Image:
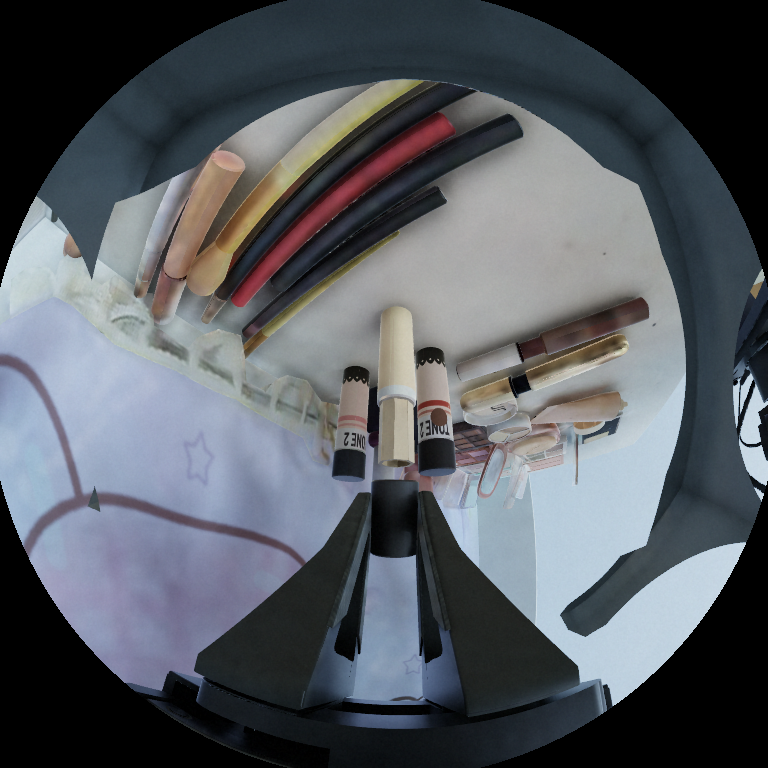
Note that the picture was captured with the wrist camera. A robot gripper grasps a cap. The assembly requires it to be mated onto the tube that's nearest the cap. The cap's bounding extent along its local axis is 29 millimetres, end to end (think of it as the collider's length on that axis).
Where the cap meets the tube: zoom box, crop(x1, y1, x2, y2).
crop(330, 450, 470, 590)
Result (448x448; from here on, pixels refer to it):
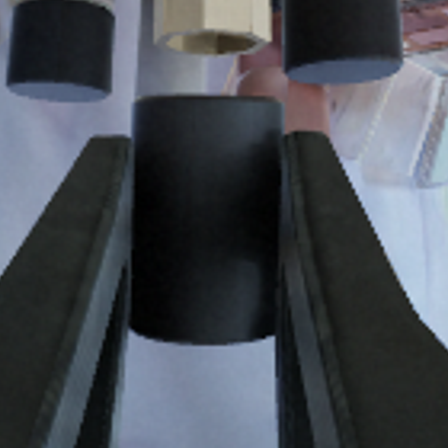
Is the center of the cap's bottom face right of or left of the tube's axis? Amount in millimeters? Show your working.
Leading end at (208, 99), tube at (212, 44)
Gap along the axis ≈ 6.5 mm
Pushed straight on, it lands at (209, 48)
Its miss has a component of 3.0 px left
Scale that way ≈ 8.15 px/mm
Offset = 3.0 / 8.15 = 0.4 mm
Final answer: 0.4 mm left
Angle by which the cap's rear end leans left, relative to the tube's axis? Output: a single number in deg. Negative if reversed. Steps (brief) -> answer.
Leading end at (208, 99)
20 mm back along its center line: (205, 259)
If it were straight, that would be at (206, 261)
The difference has a component of 0.9 px left
At about 8.52 px/mm, that's 0.9 / 8.52 = 0.1 mm
Its rear end leans asin(0.1 / 20) = 0° that way
Final answer: 0
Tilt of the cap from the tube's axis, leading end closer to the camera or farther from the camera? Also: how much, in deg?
8 degrees closer
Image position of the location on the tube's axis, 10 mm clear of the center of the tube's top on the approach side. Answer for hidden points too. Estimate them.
(211, 124)
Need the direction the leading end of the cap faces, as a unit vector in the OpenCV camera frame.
[0.02, -0.91, 0.40]
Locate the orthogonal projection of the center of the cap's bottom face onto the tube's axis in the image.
(211, 95)
